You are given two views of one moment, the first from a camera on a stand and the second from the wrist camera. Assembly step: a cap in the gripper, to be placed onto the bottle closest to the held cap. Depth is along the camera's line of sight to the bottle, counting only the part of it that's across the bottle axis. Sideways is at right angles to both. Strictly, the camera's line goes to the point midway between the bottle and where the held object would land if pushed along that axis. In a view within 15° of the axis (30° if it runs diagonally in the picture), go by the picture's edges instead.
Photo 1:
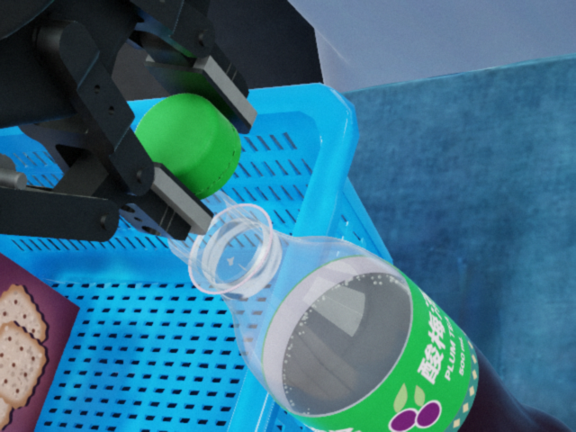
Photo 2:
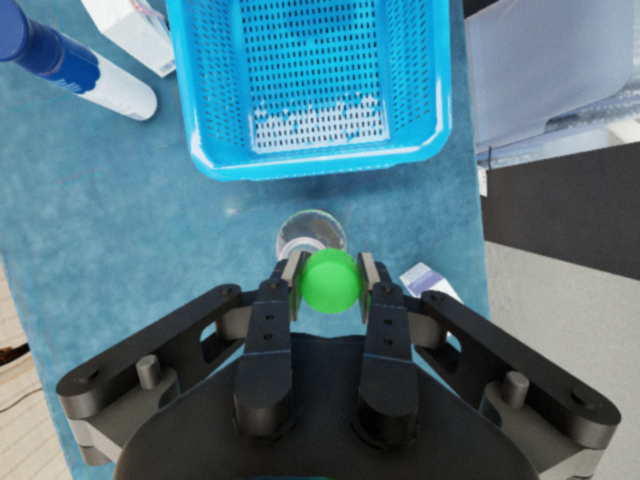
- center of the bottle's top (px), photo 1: (198, 223)
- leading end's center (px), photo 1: (197, 159)
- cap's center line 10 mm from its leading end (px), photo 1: (182, 143)
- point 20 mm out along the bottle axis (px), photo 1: (160, 191)
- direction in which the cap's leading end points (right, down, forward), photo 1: [0.42, 0.44, 0.79]
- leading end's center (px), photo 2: (330, 274)
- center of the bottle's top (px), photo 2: (302, 269)
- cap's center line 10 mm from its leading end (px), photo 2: (330, 282)
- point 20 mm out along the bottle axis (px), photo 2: (298, 278)
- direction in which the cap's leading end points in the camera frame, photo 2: [0.06, -0.33, 0.94]
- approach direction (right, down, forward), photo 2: [0.03, -0.14, 0.99]
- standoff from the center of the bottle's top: 11.3 mm
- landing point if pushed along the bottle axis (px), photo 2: (330, 269)
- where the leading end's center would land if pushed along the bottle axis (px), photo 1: (218, 177)

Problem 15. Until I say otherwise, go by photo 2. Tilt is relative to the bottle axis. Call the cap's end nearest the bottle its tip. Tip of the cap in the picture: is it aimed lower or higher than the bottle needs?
higher

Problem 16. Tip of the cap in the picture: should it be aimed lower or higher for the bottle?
lower

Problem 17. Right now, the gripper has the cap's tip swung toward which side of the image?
Right

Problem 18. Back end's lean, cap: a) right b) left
b

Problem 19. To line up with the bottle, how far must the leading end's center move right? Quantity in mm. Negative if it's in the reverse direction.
-16.7

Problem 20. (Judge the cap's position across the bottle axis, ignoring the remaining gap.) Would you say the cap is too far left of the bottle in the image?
No

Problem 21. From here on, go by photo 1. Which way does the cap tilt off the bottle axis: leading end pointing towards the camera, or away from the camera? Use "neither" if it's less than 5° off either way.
away

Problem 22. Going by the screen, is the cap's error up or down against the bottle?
The error is up on the screen.

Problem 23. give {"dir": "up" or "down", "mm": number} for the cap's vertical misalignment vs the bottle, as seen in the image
{"dir": "up", "mm": 15.1}
